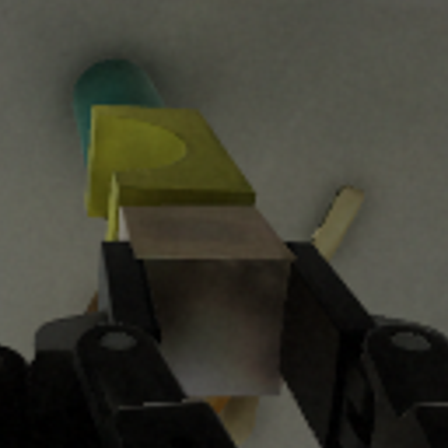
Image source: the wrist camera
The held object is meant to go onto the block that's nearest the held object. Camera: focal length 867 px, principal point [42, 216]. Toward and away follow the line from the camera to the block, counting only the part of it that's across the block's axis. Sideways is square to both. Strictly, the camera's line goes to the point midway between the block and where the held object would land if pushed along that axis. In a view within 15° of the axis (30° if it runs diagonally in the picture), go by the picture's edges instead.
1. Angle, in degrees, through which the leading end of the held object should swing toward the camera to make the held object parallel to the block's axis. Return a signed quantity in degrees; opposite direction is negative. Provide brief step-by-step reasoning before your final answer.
Leading end at [183, 268]
20 mm back along its center line: [202, 309]
If it were straight, that would be at [203, 316]
The difference has a component of 7.0 px toward the camera
At about 4.51 px/mm, that's 7.0 / 4.51 = 1.6 mm
Its tail end leans asin(1.6 / 20) = 5° that way, so its leading end points away from the camera
=> 5
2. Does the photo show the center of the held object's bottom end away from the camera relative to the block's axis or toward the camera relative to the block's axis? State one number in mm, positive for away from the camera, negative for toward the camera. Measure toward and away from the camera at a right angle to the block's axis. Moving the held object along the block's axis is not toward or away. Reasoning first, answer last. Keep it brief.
Leading end at [183, 268], block at [179, 252]
Gap along the axis ≈ 4.6 mm
Pushed straight on, it lands at [180, 258]
Its miss has a component of 6.3 px away from the camera
Scale that way ≈ 4.1 px/mm
Offset = 6.3 / 4.1 = 1.5 mm
=> 1.5
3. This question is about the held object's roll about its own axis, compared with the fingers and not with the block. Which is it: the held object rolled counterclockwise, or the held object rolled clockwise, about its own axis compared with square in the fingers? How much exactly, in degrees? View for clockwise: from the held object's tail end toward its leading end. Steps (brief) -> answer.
Across its leading end, its midline runs from [116, 268] to [250, 268]
Square in the fingers, that would run from [116, 268] to [250, 268]
So it's rolled about 0°
=> 0 deg
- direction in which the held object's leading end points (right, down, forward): [-0.02, -0.33, 0.94]
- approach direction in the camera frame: [-0.03, -0.40, 0.91]
